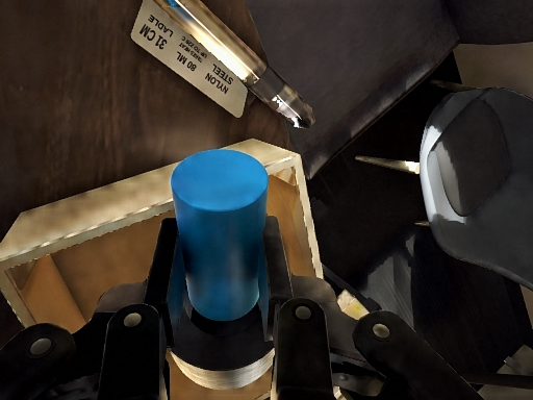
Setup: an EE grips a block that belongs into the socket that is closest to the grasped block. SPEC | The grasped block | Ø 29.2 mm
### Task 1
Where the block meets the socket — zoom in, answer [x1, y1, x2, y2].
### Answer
[110, 80, 380, 350]
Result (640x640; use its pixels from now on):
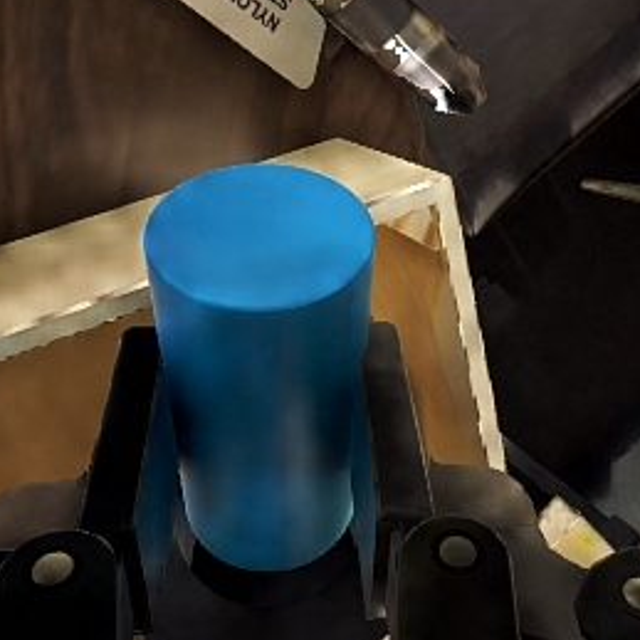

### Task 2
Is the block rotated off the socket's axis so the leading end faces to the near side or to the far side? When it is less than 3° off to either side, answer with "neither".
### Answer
Near side

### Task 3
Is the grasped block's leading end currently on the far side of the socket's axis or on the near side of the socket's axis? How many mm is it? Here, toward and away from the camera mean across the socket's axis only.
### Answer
0.1 mm to the far side

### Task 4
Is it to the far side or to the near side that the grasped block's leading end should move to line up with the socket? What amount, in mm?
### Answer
0.1 mm to the near side

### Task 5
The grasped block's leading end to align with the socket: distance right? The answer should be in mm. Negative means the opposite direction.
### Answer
-0.4

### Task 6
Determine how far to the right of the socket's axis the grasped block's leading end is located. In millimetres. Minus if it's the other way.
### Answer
+0.4

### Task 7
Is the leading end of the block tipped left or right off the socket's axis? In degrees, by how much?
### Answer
1° left

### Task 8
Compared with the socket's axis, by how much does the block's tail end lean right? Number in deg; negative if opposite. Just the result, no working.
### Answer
+1

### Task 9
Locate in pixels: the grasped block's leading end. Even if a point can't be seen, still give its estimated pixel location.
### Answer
(271, 495)

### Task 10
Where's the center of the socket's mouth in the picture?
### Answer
(270, 511)

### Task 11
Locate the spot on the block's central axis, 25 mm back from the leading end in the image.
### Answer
(267, 403)

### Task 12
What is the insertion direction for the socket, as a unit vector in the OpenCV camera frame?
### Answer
[-0.06, 0.60, 0.80]

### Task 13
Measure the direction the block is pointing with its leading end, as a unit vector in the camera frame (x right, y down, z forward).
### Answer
[-0.06, 0.74, 0.67]

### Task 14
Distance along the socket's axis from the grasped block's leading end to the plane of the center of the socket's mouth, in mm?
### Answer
6.4 mm

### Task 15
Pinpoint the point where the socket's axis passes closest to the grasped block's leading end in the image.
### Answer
(269, 496)

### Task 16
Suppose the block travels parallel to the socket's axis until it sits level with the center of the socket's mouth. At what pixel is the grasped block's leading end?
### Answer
(272, 510)
